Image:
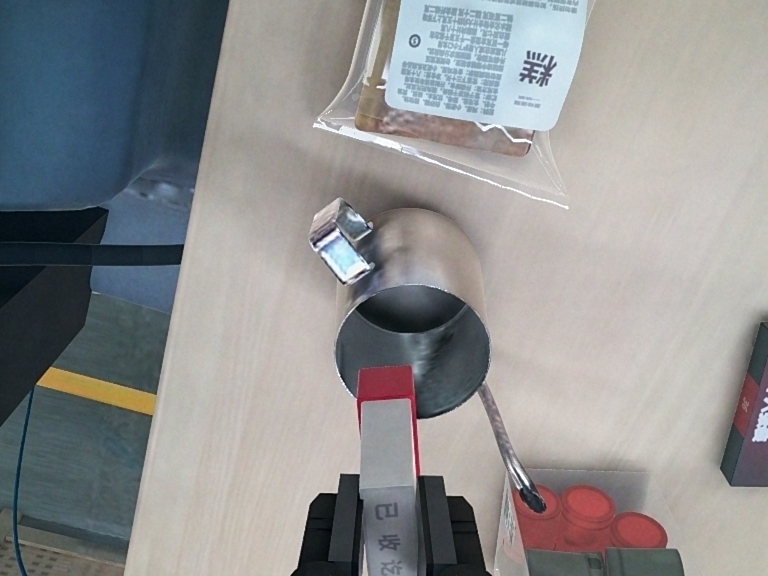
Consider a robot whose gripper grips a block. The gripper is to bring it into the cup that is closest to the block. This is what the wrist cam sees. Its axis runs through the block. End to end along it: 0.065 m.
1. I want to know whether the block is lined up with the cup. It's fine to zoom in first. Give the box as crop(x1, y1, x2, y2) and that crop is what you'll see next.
crop(170, 106, 640, 576)
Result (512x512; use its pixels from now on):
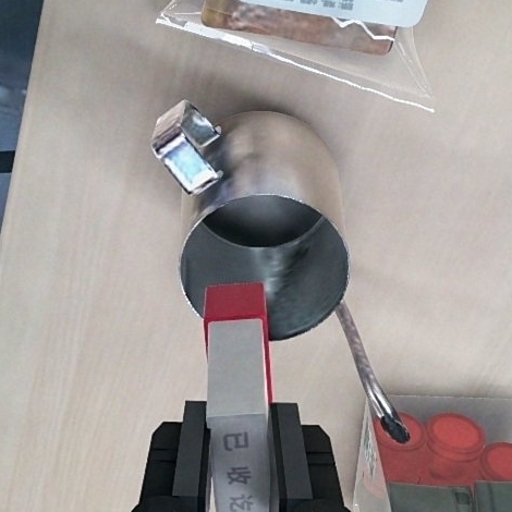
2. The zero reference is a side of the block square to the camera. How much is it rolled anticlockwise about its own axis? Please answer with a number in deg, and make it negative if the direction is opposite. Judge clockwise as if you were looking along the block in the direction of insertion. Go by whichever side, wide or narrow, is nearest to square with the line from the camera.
+3
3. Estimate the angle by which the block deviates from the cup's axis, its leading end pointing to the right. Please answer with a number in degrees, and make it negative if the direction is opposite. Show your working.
Leading end at x=239, y=340
50 mm back along its center line: x=240, y=437
If it were straight, that would be at x=237, y=458
The difference has a component of 3.3 px to the right
At about 4.01 px/mm, that's 3.3 / 4.01 = 0.8 mm
Its tail end leans asin(0.8 / 50) = 1° that way, so its leading end points to the left
So: -1
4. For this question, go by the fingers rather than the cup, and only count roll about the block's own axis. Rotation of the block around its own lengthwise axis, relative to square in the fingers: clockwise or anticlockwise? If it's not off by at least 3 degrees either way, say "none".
anticlockwise
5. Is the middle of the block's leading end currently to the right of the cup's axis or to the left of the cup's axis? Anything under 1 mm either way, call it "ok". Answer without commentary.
left
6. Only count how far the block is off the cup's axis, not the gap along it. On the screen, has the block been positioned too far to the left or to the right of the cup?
It has been positioned too far to the left.
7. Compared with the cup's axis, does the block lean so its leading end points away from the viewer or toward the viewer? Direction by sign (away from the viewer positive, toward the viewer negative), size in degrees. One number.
+7
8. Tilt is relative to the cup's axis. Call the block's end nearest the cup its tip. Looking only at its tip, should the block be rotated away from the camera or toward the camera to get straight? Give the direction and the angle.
Toward the camera, 7°
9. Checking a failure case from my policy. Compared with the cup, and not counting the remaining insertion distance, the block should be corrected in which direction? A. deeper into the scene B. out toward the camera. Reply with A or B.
A
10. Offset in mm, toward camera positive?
4.0 mm
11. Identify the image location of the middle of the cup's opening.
x=264, y=271
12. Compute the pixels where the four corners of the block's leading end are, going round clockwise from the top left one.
x=205, y=285, x=263, y=281, x=271, y=392, x=215, y=395
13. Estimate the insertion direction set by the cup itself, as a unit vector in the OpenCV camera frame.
[0.01, -0.43, 0.90]
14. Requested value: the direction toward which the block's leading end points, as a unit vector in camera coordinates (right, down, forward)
[0.00, -0.31, 0.95]
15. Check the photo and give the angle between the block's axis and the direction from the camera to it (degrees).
28 degrees
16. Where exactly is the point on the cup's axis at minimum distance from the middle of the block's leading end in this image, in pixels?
x=267, y=350
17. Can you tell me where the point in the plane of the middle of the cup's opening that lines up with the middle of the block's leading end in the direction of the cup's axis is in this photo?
x=239, y=262
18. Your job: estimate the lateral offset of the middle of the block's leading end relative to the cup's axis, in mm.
9.7 mm
